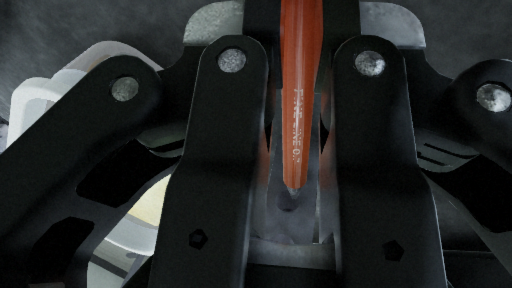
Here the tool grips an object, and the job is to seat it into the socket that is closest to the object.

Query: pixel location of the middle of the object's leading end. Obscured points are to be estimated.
(294, 199)

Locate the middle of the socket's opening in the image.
(287, 200)

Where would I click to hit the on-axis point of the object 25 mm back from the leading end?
(294, 176)

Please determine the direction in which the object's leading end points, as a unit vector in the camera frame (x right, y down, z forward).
[0.08, 0.61, 0.79]

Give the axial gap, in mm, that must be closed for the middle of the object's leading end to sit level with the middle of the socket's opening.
1.1 mm

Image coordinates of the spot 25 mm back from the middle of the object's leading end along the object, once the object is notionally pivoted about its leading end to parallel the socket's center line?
(294, 173)

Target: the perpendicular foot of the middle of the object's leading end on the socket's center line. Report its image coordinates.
(287, 199)

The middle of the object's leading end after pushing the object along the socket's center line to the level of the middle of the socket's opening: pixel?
(294, 200)

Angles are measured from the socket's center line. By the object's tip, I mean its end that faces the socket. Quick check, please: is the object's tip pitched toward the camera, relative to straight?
No

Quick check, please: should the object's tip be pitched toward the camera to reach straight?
Yes

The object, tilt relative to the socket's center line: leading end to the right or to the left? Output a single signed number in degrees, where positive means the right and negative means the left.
-0.3
